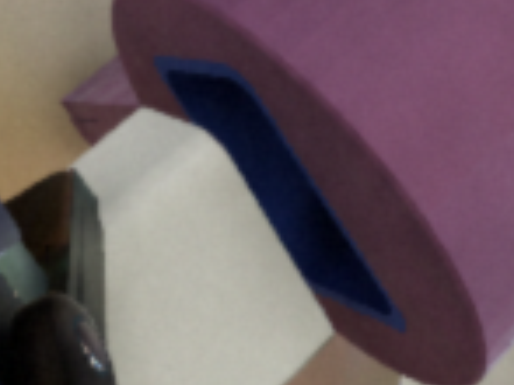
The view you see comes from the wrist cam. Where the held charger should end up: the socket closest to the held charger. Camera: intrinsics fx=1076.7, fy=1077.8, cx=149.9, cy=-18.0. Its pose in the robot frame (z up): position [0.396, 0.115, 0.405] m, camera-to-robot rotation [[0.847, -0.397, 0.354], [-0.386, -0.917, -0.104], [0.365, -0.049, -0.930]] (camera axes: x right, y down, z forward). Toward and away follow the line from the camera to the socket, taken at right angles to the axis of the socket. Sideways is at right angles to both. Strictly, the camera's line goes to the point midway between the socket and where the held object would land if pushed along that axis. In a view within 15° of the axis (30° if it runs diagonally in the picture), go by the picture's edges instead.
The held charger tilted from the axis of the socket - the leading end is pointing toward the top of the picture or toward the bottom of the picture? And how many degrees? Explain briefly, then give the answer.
Leading end at (239, 217)
20 mm back along its center line: (132, 313)
If it were straight, that would be at (133, 314)
The difference has a component of 0.9 px toward the top of the picture
At about 7.57 px/mm, that's 0.9 / 7.57 = 0.1 mm
Its rear end leans asin(0.1 / 20) = 0° that way
Answer: 0 degrees
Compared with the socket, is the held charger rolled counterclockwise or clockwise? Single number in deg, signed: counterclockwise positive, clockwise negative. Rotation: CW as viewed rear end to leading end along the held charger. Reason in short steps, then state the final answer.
Across its leading end, its midline runs from (173, 113) to (301, 314)
Matched to the socket, that would run from (167, 112) to (308, 318)
So it's rolled about 6° clockwise
Answer: -6
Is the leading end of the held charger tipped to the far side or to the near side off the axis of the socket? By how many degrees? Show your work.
If it were straight, the held charger would be seen about 75° from end-on
It's seen about 76° from end-on
Its rear end leans 76 - 75 = 1° to the far side, so its leading end points to the near side
Answer: Near side, 1 degree
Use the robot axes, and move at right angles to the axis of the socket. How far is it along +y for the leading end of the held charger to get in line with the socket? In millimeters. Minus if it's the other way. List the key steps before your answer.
Move toward the bottom of the picture ≈ 0.3 mm, along [0.19, -0.89, 0.40]
Move to the far side ≈ 0.1 mm, along [0.09, -0.39, -0.92]
y: 0.3 × -0.89 + 0.1 × -0.39 = -0.3 mm
Answer: -0.3
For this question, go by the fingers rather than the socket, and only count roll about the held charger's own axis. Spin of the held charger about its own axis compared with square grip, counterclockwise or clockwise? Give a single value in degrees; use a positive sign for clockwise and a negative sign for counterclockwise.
2
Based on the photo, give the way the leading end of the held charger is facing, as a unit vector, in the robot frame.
[0.98, 0.21, 0.01]
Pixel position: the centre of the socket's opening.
(274, 188)
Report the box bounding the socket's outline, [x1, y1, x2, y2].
[158, 68, 403, 322]
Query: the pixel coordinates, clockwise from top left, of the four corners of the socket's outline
(158, 68), (240, 78), (403, 322), (301, 277)
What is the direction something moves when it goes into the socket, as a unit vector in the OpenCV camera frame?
[0.75, -0.58, 0.32]
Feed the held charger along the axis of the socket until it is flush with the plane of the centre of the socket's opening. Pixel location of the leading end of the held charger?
(273, 187)
